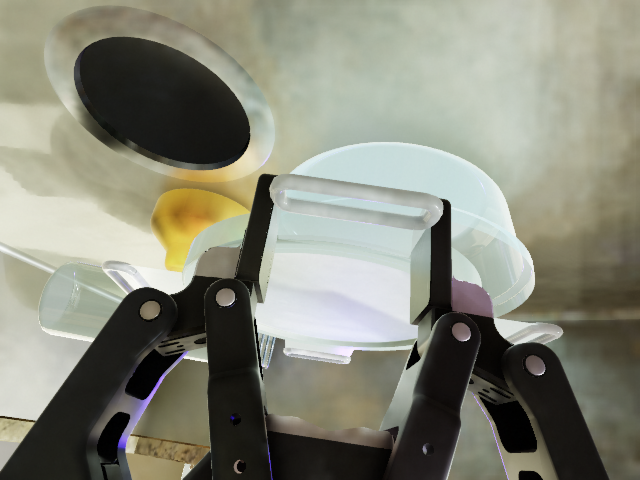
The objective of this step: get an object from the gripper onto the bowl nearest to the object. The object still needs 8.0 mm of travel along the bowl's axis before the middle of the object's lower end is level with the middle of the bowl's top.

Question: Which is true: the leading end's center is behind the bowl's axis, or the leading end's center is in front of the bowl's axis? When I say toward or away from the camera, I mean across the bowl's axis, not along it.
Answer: Behind

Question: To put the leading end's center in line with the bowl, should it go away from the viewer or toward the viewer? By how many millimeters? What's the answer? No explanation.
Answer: Toward, 5.1 mm

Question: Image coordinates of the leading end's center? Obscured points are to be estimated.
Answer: x=330, y=287

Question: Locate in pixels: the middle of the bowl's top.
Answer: x=381, y=275

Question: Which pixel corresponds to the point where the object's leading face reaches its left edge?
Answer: x=196, y=273

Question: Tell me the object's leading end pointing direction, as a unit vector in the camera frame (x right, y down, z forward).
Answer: [0.13, -0.87, 0.48]

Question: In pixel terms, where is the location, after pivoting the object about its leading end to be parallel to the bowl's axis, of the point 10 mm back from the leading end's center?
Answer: x=328, y=305

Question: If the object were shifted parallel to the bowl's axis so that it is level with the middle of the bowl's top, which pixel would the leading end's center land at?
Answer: x=332, y=274
